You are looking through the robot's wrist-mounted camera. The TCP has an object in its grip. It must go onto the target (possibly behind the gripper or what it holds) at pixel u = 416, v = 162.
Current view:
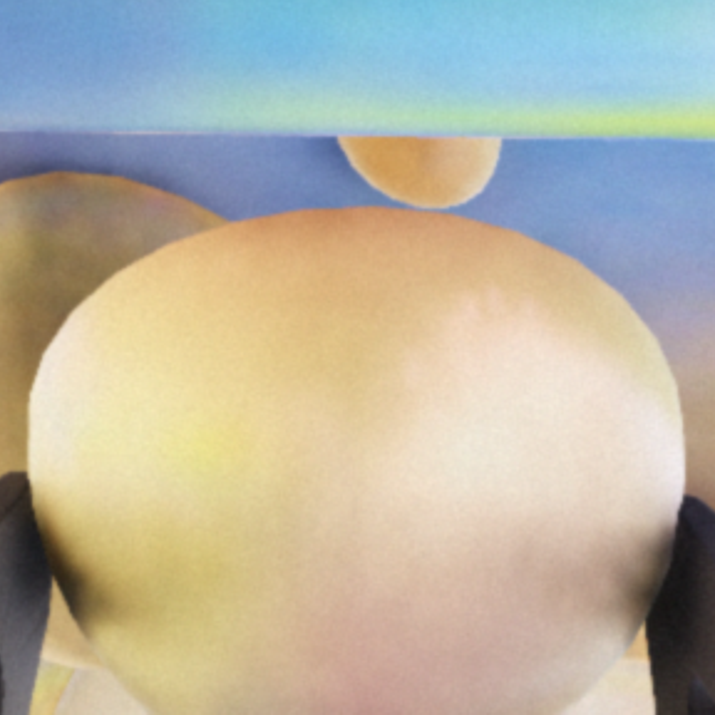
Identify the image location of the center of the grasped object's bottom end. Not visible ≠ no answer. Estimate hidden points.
[359, 446]
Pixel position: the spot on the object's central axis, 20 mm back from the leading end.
[354, 663]
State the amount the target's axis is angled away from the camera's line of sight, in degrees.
38°
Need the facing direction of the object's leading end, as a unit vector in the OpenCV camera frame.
[0.01, -0.61, 0.79]
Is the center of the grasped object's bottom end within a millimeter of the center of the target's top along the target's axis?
no
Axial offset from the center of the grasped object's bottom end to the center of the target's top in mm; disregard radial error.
35.6 mm
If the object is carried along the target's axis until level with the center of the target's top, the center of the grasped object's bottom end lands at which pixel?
[366, 187]
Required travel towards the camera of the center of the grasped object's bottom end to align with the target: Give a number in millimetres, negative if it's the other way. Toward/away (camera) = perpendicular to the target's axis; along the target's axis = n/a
3.5
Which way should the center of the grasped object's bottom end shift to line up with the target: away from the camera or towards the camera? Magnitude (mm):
towards, 3.5 mm
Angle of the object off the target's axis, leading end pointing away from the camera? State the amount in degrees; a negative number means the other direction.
-2
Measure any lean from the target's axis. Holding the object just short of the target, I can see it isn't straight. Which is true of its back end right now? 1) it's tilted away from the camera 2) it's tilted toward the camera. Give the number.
1
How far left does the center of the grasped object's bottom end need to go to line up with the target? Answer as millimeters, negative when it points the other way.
-5.3
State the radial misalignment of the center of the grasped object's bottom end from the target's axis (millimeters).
6.3 mm
